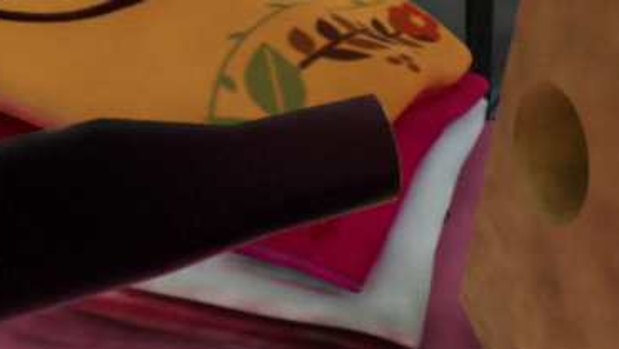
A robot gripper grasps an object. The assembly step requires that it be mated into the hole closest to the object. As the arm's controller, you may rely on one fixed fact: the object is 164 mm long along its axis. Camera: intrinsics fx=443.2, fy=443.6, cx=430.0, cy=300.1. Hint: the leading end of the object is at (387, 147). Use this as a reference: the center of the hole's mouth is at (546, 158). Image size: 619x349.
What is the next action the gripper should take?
Shift the object 7.2 mm down in the image and 7.2 mm toward the camera. Then push it straight in.
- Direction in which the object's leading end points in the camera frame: [0.94, -0.29, 0.21]
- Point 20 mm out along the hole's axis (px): (437, 183)
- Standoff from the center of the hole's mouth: 25.3 mm
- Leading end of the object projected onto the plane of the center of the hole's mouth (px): (520, 119)
